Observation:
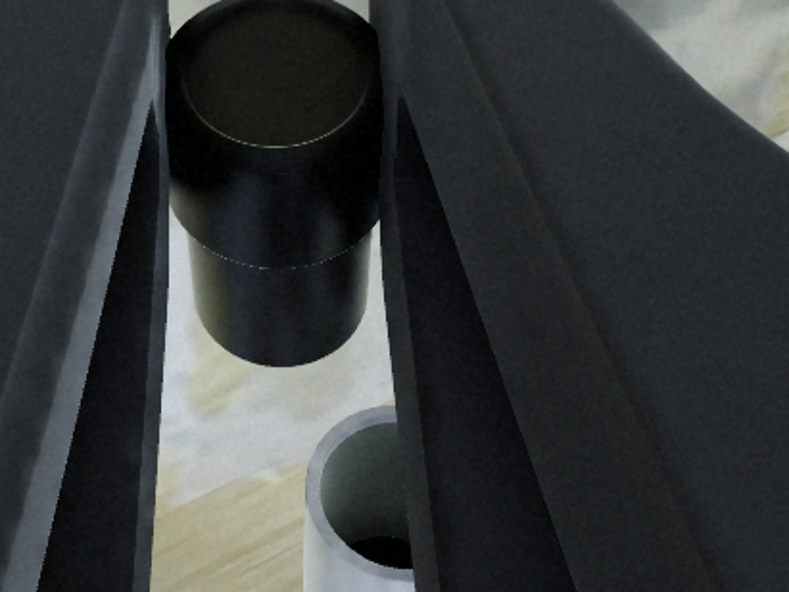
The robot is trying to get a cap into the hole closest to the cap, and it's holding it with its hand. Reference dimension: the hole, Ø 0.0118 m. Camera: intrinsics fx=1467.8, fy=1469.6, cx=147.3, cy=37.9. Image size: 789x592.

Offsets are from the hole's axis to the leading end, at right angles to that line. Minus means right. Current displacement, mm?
9.2 mm
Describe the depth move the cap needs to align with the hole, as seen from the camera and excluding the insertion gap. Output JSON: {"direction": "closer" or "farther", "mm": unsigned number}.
{"direction": "closer", "mm": 4.5}
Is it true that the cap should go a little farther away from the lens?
No
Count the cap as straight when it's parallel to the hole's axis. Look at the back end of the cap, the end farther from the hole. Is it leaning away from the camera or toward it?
Toward it
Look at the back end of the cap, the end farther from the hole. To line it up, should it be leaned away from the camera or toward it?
Away
